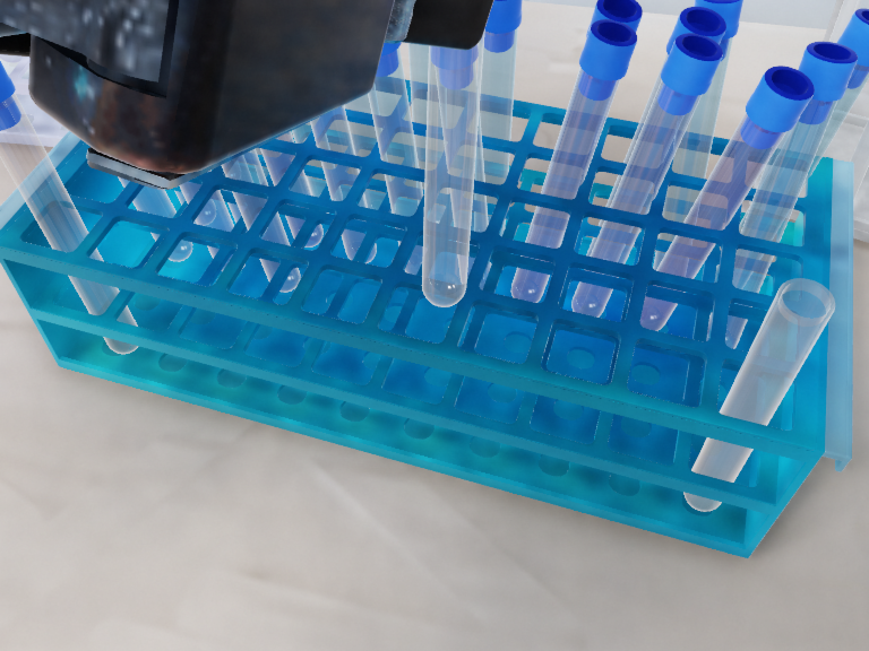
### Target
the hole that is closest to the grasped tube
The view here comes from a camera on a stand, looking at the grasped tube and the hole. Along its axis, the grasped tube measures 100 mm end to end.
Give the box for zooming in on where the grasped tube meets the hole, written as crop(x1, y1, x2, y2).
crop(310, 140, 600, 430)
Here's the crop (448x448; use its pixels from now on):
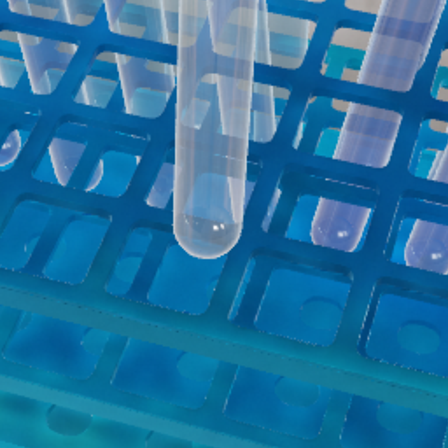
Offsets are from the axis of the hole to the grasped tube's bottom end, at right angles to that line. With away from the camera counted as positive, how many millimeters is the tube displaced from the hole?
-1.9 mm
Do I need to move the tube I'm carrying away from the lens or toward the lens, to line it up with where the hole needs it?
I need to move it away from the lens.
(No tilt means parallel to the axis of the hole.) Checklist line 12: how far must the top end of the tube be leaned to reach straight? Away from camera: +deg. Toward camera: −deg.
-11°
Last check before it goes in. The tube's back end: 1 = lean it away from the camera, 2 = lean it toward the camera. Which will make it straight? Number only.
2
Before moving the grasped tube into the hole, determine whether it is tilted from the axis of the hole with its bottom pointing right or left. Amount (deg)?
3 degrees left
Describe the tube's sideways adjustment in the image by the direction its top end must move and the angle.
Left, 3°
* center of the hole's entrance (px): [168, 265]
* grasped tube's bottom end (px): [206, 251]
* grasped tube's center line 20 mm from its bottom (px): [210, 155]
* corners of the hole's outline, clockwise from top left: [135, 216], [233, 239], [203, 317], [100, 291]
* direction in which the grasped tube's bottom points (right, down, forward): [-0.03, 0.76, 0.64]
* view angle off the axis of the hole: 40 degrees
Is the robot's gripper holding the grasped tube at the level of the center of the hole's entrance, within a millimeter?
no
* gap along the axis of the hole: 5.9 mm
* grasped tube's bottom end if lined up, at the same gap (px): [167, 243]
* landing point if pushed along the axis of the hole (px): [206, 272]
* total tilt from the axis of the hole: 12 degrees
